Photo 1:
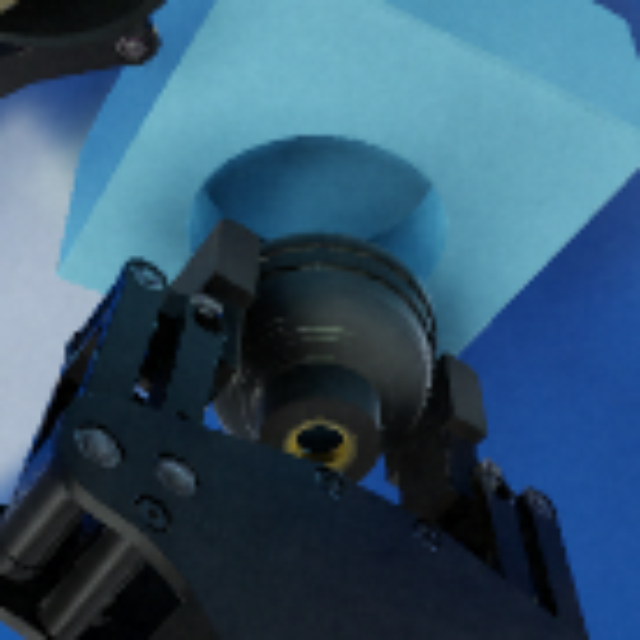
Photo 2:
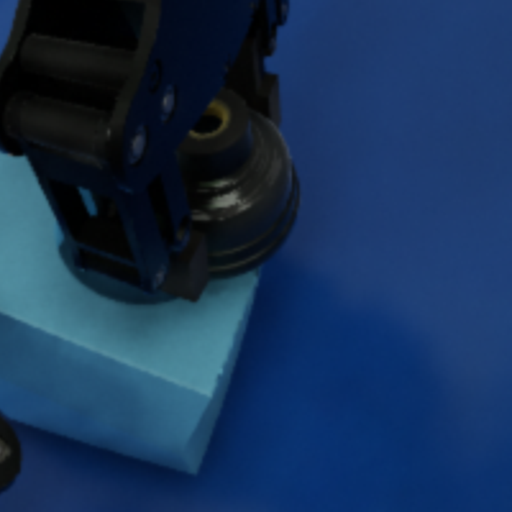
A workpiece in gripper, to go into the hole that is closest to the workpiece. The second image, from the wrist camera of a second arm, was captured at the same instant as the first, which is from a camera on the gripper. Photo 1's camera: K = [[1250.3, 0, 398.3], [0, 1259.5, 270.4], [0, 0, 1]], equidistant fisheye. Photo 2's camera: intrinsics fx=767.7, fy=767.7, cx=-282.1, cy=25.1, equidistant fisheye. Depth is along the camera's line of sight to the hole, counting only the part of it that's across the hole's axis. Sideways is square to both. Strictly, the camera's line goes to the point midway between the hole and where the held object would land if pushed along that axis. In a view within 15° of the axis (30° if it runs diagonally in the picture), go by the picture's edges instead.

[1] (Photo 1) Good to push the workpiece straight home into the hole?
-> No. Tilt the workpiece's rear end 15° further from the camera, pivoting on its leading end. Shift the workpiece 18.6 mm nearer to the camera. Then guide it straight in.

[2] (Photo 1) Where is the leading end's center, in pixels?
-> (317, 333)

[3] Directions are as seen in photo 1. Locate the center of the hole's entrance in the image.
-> (317, 235)

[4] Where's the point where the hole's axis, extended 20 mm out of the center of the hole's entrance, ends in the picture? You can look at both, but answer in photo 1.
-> (317, 327)

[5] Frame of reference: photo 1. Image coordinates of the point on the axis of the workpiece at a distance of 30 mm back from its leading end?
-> (319, 443)

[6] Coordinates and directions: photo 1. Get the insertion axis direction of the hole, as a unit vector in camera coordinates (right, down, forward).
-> [-0.05, -0.73, 0.69]

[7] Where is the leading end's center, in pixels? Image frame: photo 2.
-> (217, 207)

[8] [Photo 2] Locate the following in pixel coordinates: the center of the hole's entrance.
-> (141, 228)

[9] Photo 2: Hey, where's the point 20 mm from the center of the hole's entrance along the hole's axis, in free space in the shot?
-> (151, 172)

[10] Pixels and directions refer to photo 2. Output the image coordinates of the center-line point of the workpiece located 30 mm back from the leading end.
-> (205, 122)

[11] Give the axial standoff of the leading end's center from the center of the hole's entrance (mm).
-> 5.1 mm

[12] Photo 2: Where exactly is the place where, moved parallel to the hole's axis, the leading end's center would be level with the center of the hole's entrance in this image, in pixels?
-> (213, 220)

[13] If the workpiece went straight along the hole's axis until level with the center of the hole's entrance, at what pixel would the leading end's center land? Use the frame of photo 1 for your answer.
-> (317, 310)
